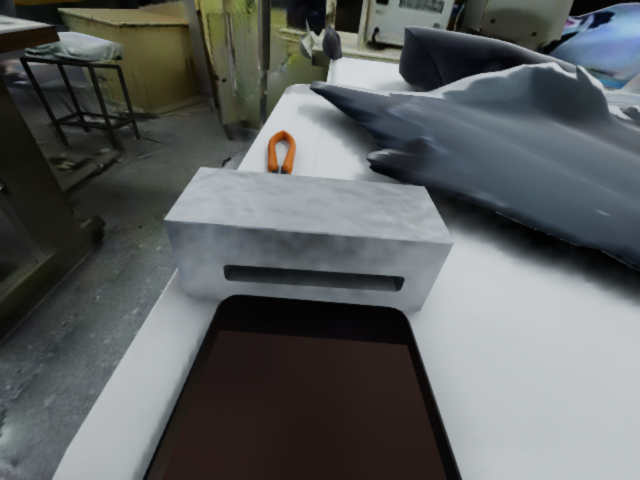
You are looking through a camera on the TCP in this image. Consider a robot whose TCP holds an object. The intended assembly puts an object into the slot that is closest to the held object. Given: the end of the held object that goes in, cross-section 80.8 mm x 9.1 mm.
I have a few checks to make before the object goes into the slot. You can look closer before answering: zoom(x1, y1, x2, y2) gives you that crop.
zoom(130, 160, 450, 480)
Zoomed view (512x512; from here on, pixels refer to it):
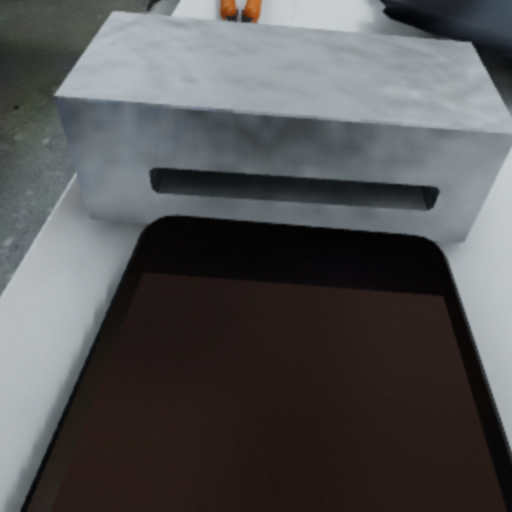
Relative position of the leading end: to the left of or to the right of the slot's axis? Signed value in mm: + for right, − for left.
0.2
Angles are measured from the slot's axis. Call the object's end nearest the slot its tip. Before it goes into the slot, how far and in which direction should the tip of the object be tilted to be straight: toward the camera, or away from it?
8.9° toward the camera
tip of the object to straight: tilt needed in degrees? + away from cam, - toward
-8.9°
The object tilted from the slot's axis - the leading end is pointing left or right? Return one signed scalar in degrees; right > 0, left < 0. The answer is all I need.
0.7
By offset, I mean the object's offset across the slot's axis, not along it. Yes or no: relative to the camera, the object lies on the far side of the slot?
Yes
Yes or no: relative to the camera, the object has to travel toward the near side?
Yes
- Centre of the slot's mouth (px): (296, 189)
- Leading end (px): (295, 233)
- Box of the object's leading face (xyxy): [162, 210, 428, 255]
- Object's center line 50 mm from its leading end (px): (289, 417)
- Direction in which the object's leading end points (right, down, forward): [0.01, -0.51, 0.86]
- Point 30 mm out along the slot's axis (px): (294, 282)
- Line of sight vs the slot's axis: 46.8 degrees
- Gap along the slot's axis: 9.8 mm
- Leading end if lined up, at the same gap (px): (295, 216)
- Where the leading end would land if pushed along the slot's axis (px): (296, 206)
